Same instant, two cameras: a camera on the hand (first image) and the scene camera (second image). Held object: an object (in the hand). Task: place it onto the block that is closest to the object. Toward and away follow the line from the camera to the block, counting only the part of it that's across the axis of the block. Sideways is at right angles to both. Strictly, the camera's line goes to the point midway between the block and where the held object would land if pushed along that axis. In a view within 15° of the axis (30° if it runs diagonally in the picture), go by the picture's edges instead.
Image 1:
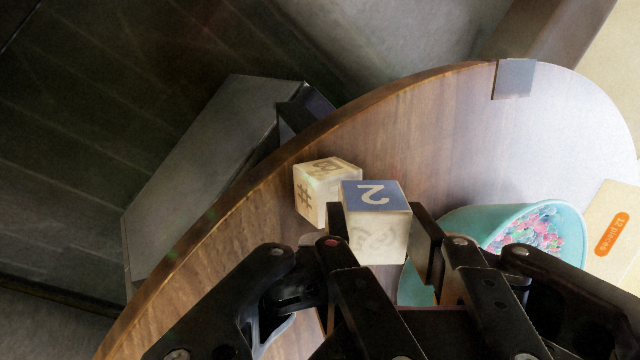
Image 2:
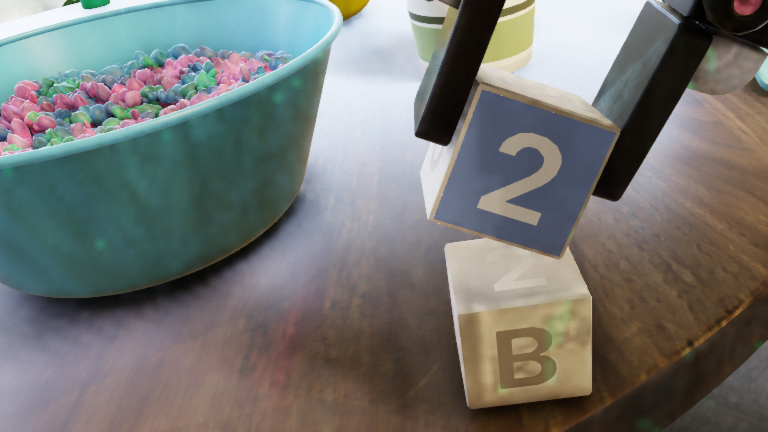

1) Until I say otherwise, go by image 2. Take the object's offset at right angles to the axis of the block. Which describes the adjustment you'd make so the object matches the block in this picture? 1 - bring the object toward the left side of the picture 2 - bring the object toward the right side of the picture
2
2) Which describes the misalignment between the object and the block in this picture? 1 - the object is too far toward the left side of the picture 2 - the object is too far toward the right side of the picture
1
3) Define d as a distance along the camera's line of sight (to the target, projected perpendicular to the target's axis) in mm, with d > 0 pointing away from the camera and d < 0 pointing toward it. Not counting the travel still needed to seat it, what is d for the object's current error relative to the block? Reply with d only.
-2
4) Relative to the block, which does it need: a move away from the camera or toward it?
away
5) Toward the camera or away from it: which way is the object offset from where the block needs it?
Toward
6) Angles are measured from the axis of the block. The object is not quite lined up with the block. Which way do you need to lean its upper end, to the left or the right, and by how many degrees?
To the left, 25°
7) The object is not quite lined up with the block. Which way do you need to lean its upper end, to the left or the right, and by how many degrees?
To the left, 25°
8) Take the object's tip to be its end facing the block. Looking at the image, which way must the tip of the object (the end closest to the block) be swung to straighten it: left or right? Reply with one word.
right
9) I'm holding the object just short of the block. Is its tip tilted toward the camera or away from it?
Toward the camera.
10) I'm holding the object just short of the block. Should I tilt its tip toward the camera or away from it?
Away from the camera.
